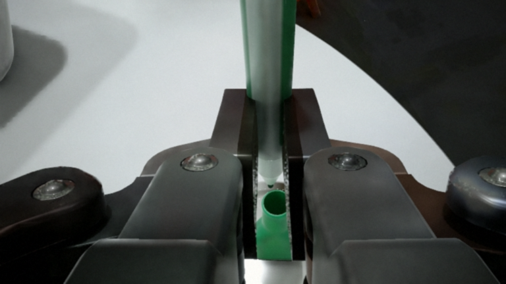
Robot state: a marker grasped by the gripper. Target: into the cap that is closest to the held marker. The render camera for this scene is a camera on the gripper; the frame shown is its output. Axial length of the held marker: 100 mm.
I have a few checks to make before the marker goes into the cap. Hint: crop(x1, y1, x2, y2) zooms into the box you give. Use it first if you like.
crop(210, 120, 320, 230)
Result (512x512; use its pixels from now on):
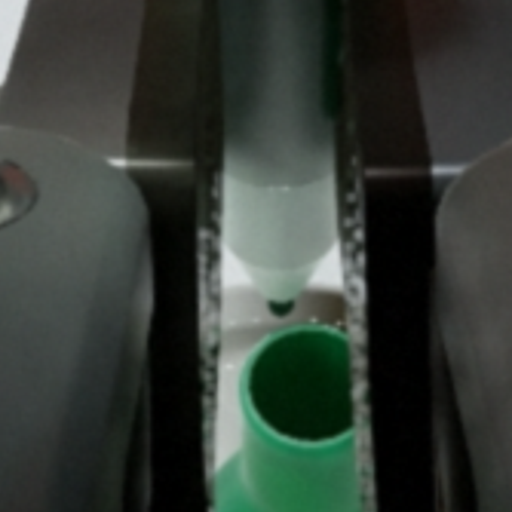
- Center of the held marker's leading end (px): [281, 318]
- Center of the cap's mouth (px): [310, 384]
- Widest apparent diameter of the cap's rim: 124 px
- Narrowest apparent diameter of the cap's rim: 111 px
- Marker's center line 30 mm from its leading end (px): [277, 64]
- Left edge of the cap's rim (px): [248, 383]
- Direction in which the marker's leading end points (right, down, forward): [0.04, 0.57, 0.82]
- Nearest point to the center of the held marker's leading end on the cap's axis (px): [312, 291]
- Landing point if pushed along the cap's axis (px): [281, 410]

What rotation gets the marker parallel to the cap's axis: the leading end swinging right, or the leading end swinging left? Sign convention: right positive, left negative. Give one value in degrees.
0

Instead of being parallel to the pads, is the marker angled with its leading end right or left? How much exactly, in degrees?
0°

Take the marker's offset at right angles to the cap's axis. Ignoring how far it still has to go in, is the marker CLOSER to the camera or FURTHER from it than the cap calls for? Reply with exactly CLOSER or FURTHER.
CLOSER

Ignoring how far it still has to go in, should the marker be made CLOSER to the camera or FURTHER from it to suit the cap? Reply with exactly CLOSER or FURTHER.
FURTHER
